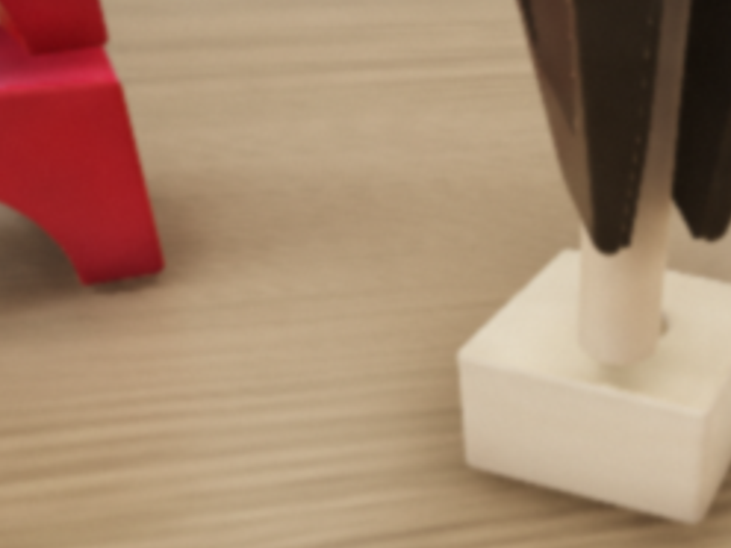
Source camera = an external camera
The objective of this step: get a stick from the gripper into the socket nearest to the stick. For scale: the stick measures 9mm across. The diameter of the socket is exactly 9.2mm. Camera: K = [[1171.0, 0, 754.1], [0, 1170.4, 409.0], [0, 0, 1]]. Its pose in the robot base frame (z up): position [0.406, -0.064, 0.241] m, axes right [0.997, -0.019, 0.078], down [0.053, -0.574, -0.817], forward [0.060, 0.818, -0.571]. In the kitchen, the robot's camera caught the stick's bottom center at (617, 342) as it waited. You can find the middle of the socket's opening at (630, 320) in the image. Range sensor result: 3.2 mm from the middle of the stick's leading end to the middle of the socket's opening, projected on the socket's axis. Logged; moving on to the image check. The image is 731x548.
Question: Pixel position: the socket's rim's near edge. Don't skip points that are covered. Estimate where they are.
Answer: (629, 341)
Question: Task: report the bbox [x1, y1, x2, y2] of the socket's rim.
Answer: [590, 300, 669, 340]
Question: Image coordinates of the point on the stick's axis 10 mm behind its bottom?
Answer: (622, 266)
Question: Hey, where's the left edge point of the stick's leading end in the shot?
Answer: (576, 340)
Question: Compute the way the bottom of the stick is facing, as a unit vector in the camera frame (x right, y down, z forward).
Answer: [-0.13, 0.77, 0.63]
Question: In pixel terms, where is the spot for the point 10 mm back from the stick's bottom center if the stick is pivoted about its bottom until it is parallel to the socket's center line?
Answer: (618, 262)
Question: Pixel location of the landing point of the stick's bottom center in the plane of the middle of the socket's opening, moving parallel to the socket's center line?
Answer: (617, 366)
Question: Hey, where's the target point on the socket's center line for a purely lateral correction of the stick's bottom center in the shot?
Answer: (630, 296)
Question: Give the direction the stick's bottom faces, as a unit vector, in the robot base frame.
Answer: [-0.05, 0.08, -1.00]
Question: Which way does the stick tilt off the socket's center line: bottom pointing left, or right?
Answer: left
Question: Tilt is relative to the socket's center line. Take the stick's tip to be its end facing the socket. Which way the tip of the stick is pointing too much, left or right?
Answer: It points too much to the left.
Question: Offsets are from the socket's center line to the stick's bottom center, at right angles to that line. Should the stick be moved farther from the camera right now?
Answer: Yes
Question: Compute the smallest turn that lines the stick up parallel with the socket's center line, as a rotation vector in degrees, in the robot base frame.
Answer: [-4, -3, 0]
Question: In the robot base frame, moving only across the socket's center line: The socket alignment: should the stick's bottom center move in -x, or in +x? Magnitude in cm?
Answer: +x, 0.1 cm
